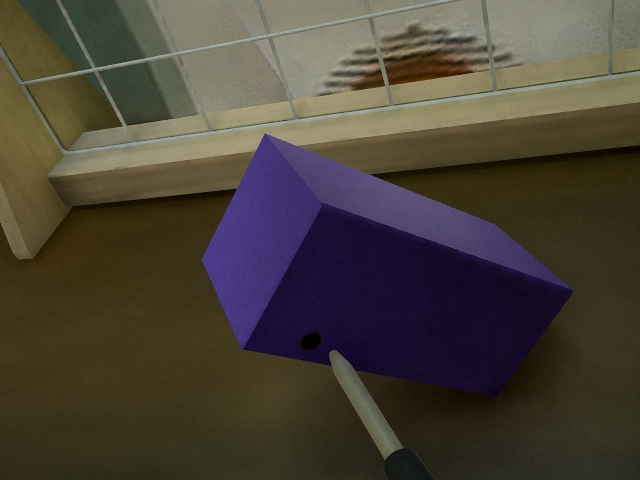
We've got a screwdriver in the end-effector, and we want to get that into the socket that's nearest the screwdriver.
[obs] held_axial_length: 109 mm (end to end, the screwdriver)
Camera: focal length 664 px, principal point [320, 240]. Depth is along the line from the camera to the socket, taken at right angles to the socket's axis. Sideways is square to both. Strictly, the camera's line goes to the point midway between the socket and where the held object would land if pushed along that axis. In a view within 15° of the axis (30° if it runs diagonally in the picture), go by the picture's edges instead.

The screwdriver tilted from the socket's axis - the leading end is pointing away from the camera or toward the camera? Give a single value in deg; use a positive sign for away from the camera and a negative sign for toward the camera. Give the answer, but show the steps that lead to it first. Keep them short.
Leading end at [333, 353]
30 mm back along its center line: [387, 443]
If it were straight, that would be at [386, 441]
The difference has a component of 3.0 px away from the camera
At about 2.71 px/mm, that's 3.0 / 2.71 = 1.1 mm
Its tail end leans asin(1.1 / 30) = 2° that way, so its leading end points toward the camera
=> -2

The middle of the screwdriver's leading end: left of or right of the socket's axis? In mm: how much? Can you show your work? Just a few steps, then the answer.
Leading end at [333, 353], socket at [311, 341]
Gap along the axis ≈ 5.8 mm
Pushed straight in, it lands at [324, 339]
Its miss has a component of 12.7 px right
Scale that way ≈ 3.88 px/mm
Offset = 12.7 / 3.88 = 3.3 mm
=> right, 3.3 mm

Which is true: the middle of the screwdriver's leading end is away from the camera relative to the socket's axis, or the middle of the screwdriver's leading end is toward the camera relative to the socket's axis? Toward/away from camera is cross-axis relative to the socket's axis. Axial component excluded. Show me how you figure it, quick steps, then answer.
Leading end at [333, 353], socket at [311, 341]
Gap along the axis ≈ 5.8 mm
Pushed straight in, it lands at [324, 339]
Its miss has a component of 5.1 px away from the camera
Scale that way ≈ 2.73 px/mm
Offset = 5.1 / 2.73 = 1.9 mm
=> away

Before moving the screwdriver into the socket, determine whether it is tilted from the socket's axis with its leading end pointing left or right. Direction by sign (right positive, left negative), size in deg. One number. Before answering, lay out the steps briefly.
Leading end at [333, 353]
30 mm back along its center line: [387, 443]
If it were straight, that would be at [386, 441]
The difference has a component of 0.2 px right
At about 4.59 px/mm, that's 0.2 / 4.59 = 0.0 mm
Its tail end leans asin(0.0 / 30) = 0° that way
=> 0
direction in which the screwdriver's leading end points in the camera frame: [-0.38, -0.53, 0.76]
